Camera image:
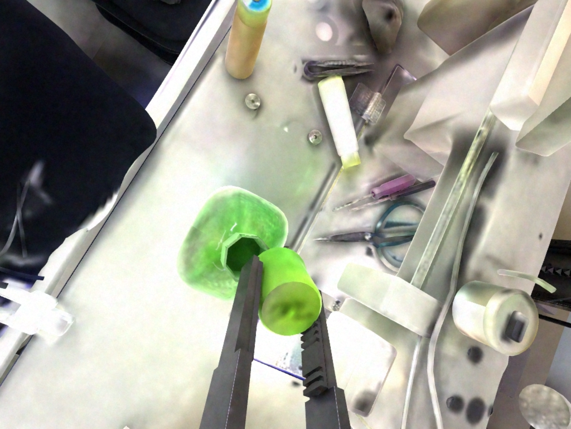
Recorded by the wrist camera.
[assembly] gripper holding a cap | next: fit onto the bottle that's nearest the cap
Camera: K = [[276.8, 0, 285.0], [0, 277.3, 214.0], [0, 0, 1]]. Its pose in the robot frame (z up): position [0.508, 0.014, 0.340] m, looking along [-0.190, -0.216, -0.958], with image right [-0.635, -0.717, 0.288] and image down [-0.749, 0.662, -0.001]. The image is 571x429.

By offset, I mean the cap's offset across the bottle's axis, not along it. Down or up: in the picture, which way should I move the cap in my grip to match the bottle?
up
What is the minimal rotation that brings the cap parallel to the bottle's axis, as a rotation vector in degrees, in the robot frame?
[11, 9, 0]
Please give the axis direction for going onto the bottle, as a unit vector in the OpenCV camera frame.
[-0.29, 0.00, 0.96]
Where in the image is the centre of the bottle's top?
(248, 258)
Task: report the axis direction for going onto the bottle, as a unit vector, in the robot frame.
[0.00, 0.00, -1.00]
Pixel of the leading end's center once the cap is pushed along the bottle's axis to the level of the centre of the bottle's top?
(274, 273)
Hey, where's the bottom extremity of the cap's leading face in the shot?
(275, 302)
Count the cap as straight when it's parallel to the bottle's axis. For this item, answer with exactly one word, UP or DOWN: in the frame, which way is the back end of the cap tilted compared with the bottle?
DOWN
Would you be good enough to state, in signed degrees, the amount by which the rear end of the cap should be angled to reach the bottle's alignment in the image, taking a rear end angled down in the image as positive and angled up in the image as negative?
-14°
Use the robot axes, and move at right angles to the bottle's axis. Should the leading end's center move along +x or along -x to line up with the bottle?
+x
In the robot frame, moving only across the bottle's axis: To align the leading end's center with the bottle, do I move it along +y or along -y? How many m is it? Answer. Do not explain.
0.0061 m +y
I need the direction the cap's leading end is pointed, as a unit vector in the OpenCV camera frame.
[-0.24, -0.24, 0.94]
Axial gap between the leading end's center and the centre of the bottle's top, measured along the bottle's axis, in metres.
Unclear when looking along the axis: probably 0.0000 to 0.0190 m. A look from the side would help.
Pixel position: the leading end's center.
(277, 275)
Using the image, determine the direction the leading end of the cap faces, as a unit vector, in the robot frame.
[0.15, -0.19, -0.97]
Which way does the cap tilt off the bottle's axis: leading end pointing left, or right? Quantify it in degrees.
2 deg right
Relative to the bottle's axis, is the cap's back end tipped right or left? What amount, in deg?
2 deg left
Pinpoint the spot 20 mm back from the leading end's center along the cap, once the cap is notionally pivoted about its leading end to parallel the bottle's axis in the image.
(286, 283)
